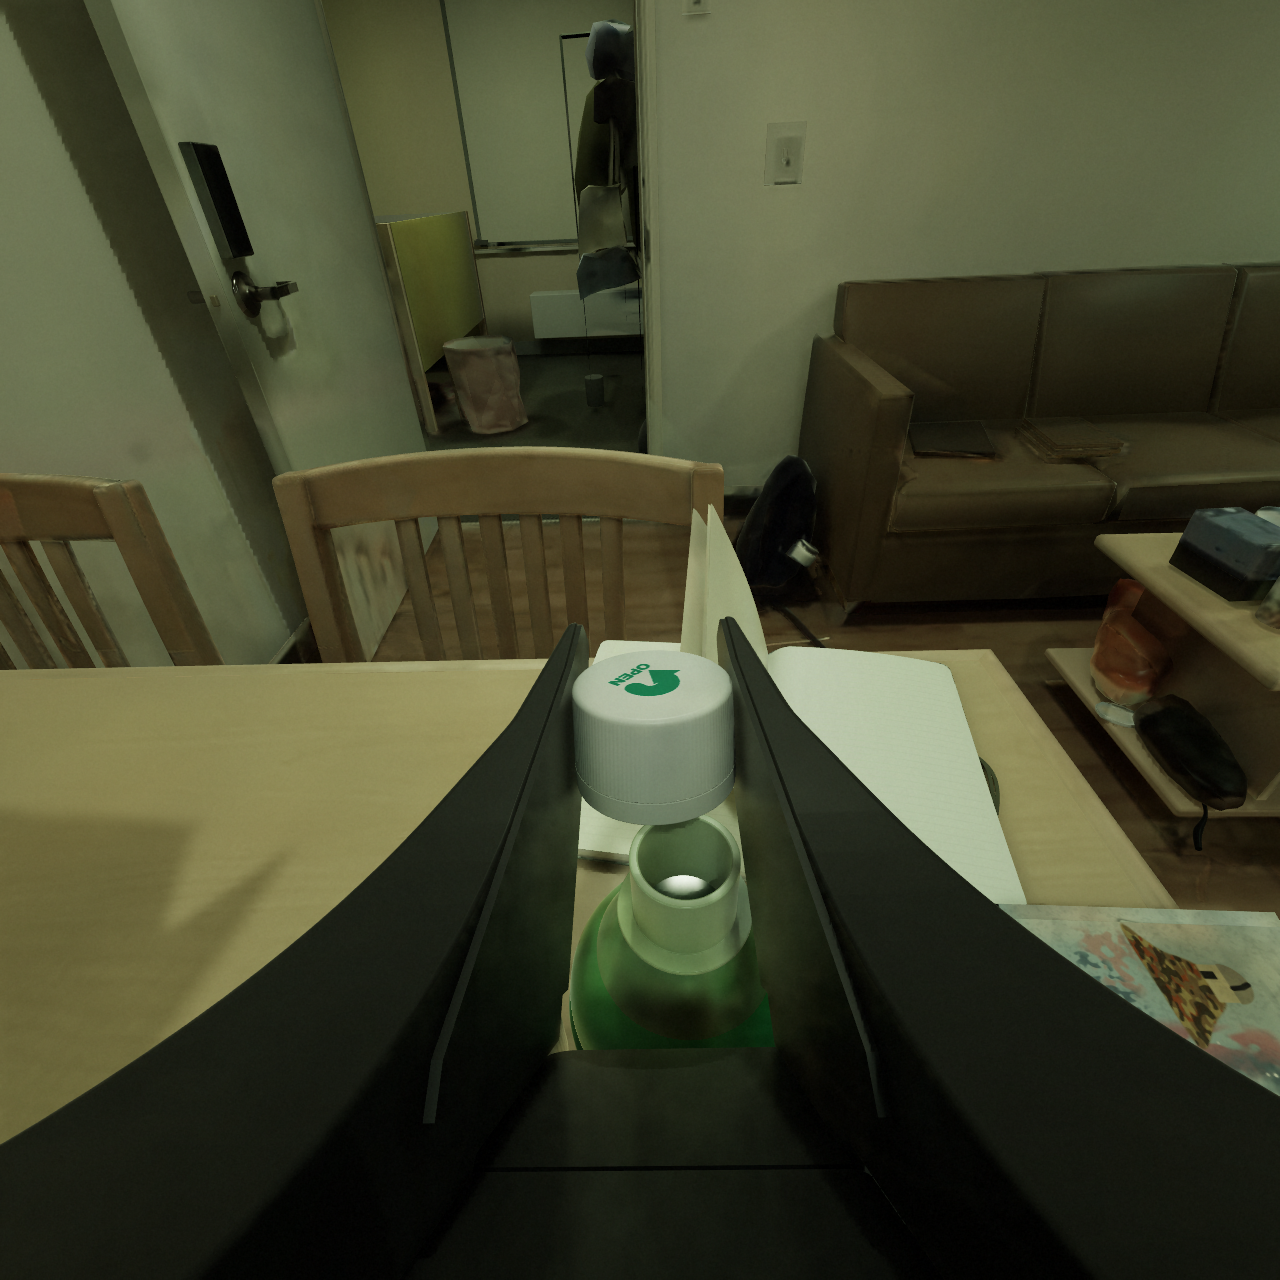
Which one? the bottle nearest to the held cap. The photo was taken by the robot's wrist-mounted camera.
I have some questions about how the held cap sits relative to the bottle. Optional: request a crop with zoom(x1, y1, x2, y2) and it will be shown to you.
zoom(500, 630, 900, 1030)
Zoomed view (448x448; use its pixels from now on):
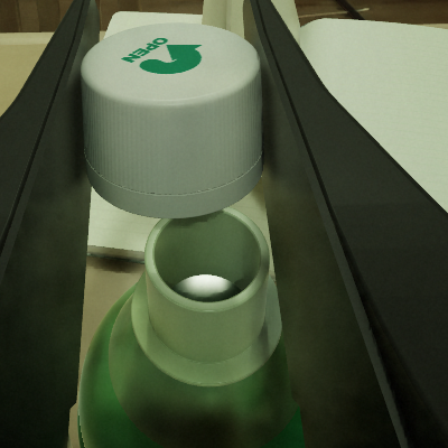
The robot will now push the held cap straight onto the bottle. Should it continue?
Not yet. Swing the held cap's tail end 13.5° toward the camera, pivoting on its leading end. Shift the held cap 5.7 mm right and 1.0 mm away from the camera. Then slide it straight on.
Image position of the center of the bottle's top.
(206, 252)
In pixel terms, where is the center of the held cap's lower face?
(174, 161)
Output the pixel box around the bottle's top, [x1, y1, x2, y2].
[143, 201, 270, 312]
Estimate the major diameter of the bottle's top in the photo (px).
127
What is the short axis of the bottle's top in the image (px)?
110
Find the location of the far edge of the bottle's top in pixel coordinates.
(204, 201)
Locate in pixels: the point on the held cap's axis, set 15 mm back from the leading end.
(171, 86)
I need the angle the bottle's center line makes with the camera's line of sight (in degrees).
34.4
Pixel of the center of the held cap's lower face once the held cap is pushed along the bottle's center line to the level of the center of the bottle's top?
(178, 256)
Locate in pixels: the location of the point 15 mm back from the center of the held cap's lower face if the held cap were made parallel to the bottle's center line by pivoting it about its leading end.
(172, 99)
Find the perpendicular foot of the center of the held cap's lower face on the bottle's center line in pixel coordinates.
(206, 156)
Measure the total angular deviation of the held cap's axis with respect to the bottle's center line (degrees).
13.6
